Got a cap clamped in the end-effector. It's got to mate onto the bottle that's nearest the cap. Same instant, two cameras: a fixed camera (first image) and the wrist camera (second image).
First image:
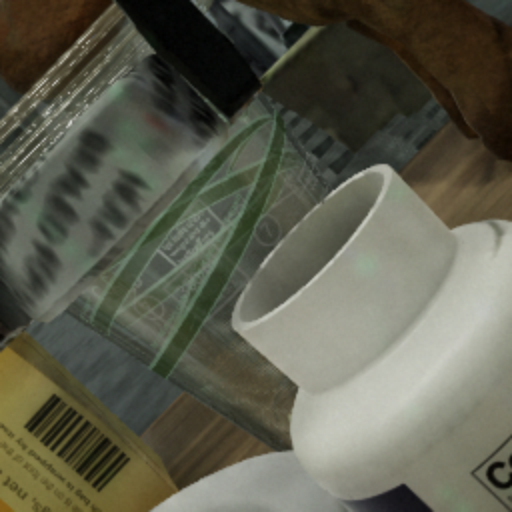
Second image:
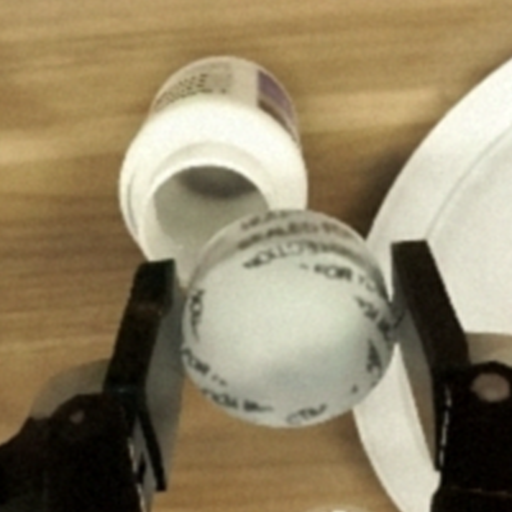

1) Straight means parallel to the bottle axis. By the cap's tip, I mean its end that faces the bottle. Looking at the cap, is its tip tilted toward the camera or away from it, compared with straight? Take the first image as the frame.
toward
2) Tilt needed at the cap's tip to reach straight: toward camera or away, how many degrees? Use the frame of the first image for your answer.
Away, 5°
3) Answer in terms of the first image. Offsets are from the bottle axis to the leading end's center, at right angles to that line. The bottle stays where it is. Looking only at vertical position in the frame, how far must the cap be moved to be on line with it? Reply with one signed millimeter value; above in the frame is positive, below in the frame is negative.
+15.0 mm
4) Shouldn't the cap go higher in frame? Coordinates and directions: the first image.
Yes
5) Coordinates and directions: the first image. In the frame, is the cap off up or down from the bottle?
down
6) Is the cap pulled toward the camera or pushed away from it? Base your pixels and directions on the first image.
pushed
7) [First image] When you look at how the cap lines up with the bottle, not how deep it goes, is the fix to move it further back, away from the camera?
No
